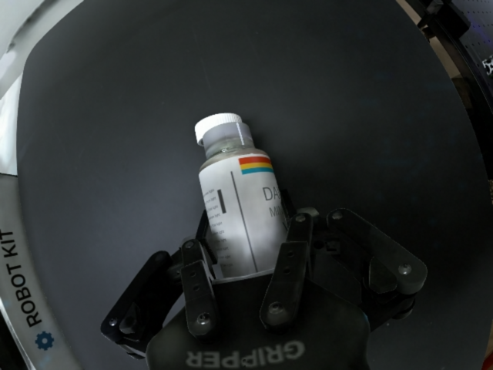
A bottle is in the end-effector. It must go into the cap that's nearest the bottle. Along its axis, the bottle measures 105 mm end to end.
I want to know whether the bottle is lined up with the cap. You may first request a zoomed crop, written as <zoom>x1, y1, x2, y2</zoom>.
<zoom>150, 70, 380, 300</zoom>
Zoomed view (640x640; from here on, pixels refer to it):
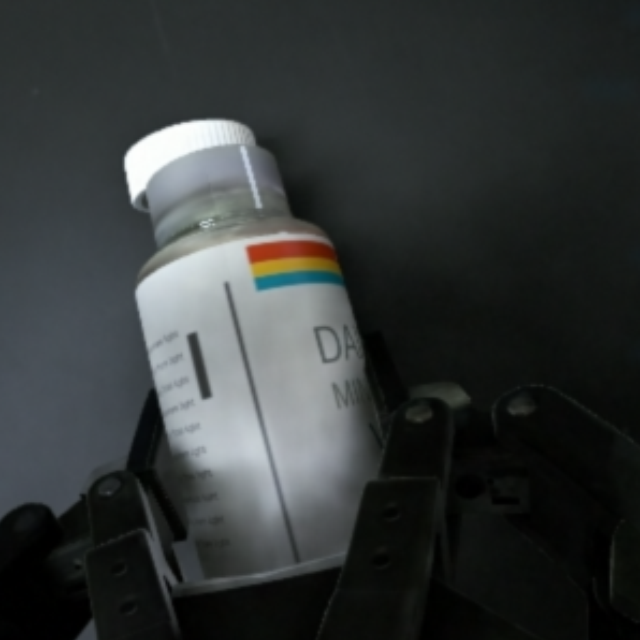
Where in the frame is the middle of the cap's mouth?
(198, 191)
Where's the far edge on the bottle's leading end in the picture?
(216, 203)
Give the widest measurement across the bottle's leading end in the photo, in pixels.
134 px
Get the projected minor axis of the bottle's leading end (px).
56 px
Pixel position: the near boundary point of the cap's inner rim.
(193, 172)
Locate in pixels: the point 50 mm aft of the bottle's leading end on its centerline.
(258, 364)
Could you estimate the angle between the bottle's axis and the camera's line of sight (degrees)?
65.1°
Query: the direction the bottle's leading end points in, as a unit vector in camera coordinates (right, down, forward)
[-0.25, -0.95, 0.19]
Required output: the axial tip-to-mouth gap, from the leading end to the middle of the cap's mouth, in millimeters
4.2 mm
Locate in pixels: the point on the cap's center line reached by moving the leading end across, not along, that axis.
(201, 204)
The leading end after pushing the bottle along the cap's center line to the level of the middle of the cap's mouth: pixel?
(207, 163)
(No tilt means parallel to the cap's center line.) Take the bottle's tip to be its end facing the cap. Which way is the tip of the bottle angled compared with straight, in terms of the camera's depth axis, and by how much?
Away from the camera, 6.8°
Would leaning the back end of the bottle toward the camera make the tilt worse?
Yes
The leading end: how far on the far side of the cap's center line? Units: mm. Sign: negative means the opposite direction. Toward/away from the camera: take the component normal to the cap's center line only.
-22.0
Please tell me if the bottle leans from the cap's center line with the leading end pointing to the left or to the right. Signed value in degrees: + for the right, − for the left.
-0.8
